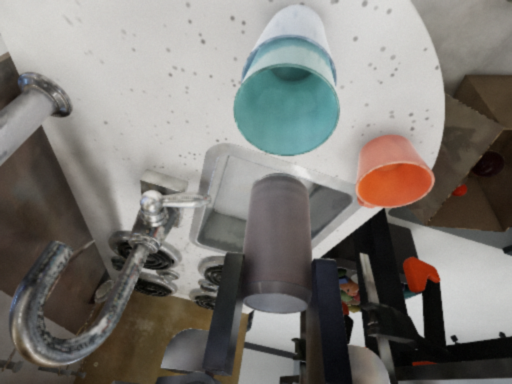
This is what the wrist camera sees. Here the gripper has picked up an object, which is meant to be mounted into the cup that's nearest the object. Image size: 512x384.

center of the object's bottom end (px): (279, 189)
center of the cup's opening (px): (284, 116)
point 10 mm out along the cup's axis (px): (283, 130)
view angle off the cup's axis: 34.5°
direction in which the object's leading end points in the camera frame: [0.08, -0.77, 0.63]
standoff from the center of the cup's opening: 20.6 mm
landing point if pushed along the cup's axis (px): (282, 160)
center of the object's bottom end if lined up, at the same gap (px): (280, 146)
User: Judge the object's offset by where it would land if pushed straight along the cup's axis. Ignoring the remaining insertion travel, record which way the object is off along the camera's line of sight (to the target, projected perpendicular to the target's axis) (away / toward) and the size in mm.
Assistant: Away, 27.4 mm
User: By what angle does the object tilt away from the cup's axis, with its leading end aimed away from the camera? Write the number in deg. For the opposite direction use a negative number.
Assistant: 0.4
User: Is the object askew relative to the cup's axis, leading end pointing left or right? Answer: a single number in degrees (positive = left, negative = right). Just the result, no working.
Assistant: 3.6
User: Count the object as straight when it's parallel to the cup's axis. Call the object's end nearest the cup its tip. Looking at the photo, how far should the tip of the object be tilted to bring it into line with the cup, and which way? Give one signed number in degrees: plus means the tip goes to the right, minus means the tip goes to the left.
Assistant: 3.6°
